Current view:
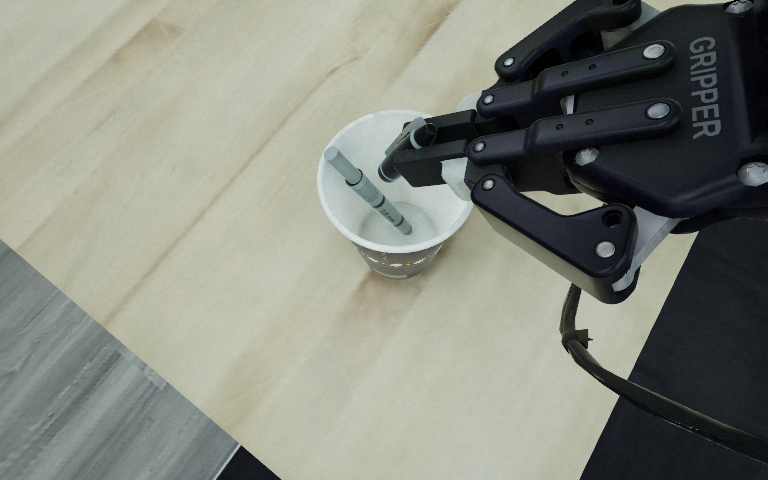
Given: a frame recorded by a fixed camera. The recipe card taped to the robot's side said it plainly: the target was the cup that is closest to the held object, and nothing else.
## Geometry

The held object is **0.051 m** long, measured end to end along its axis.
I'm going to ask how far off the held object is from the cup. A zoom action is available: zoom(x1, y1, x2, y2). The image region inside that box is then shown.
zoom(220, 0, 550, 330)
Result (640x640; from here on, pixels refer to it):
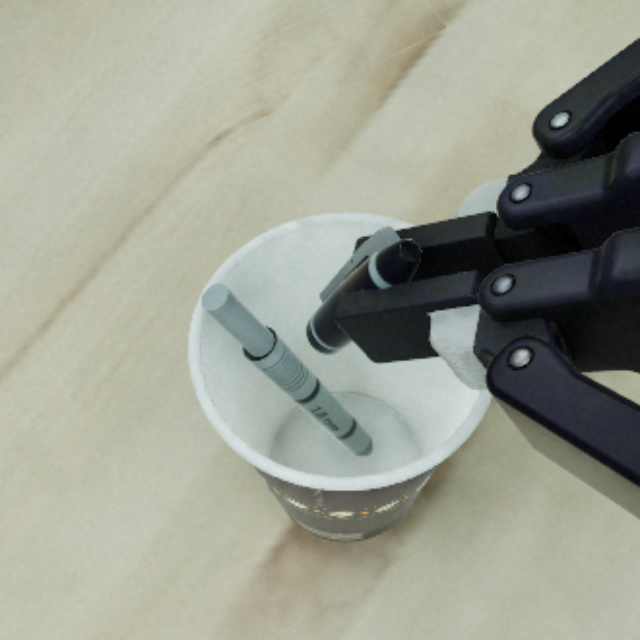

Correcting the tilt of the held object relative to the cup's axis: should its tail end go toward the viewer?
No

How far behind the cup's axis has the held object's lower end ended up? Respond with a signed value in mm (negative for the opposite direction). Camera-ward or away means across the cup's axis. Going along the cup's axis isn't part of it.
0.3

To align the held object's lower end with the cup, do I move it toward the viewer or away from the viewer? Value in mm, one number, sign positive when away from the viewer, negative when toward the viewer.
-0.3
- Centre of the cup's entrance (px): [342, 340]
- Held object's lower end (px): [326, 334]
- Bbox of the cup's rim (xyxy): [198, 219, 489, 477]
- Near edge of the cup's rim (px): [350, 479]
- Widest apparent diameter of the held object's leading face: 46 px
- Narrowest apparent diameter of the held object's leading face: 39 px
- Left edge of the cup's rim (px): [196, 348]
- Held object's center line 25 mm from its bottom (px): [363, 297]
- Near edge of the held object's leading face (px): [326, 355]
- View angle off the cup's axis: 28 degrees
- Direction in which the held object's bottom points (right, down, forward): [-0.36, 0.22, 0.91]
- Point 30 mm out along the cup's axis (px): [340, 282]
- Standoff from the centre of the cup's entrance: 3.8 mm
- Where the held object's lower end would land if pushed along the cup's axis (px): [327, 340]
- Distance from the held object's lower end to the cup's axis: 4.4 mm
